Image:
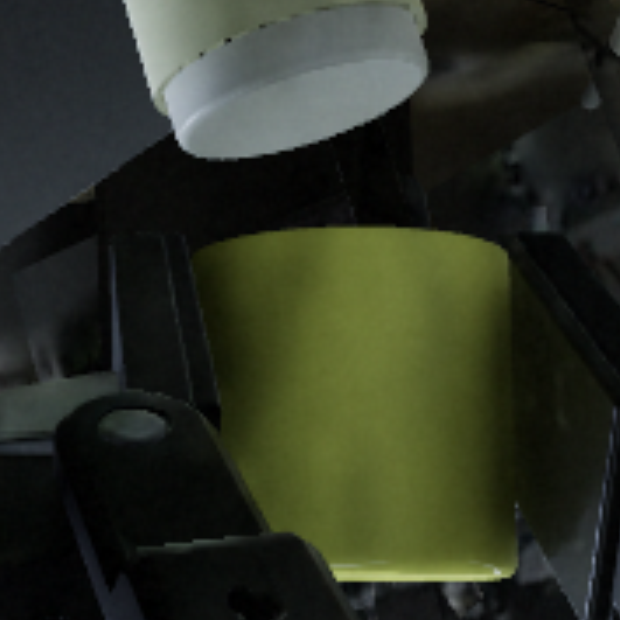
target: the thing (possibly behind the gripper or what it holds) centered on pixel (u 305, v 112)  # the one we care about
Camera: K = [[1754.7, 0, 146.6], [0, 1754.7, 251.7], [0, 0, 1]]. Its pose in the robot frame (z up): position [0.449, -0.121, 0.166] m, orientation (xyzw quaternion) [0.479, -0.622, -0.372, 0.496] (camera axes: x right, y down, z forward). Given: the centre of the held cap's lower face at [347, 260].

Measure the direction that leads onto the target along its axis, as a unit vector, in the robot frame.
[0.00, 0.00, -1.00]
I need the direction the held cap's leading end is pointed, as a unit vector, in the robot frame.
[0.02, -0.27, -0.96]
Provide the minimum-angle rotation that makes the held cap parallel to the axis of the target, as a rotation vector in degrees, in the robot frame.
[16, 1, 0]
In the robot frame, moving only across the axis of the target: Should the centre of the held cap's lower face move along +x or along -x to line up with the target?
+x
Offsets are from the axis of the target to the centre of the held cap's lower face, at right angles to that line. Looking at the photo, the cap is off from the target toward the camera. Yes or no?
No
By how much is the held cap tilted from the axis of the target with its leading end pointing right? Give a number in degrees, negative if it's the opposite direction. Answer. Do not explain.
+16
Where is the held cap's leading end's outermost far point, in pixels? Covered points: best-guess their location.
[355, 290]
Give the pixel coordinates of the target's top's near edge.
[293, 74]
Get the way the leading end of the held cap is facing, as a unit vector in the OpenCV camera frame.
[0.01, -0.98, 0.21]
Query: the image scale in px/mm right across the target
10.6
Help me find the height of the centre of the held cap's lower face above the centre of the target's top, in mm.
14
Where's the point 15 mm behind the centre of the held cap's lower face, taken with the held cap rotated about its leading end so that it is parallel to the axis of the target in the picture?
[393, 411]
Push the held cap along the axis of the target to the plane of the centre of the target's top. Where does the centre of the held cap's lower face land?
[305, 125]
